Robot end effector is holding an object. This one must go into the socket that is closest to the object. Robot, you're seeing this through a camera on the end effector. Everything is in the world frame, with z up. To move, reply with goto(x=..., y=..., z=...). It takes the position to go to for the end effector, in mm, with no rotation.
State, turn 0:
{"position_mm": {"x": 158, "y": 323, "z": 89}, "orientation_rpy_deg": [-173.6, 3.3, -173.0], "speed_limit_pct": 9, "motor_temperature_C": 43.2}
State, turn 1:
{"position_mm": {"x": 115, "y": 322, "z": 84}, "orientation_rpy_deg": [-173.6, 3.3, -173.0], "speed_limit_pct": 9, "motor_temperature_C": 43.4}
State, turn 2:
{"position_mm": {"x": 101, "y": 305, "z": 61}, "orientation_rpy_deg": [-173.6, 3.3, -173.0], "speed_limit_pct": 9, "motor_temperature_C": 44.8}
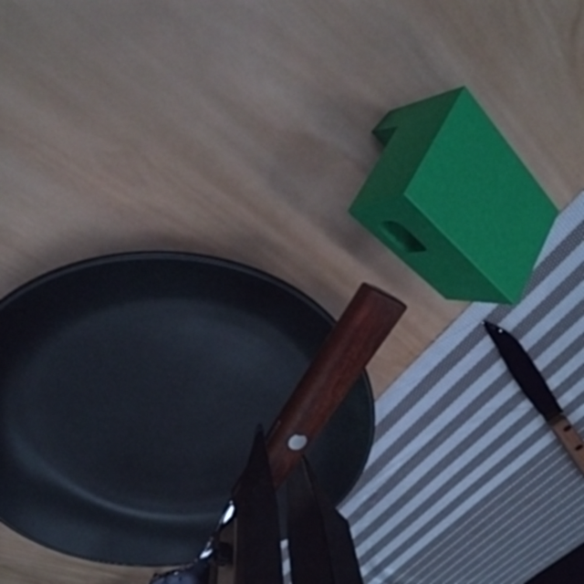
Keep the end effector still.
goto(x=101, y=305, z=61)

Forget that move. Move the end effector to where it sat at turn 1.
goto(x=115, y=322, z=84)
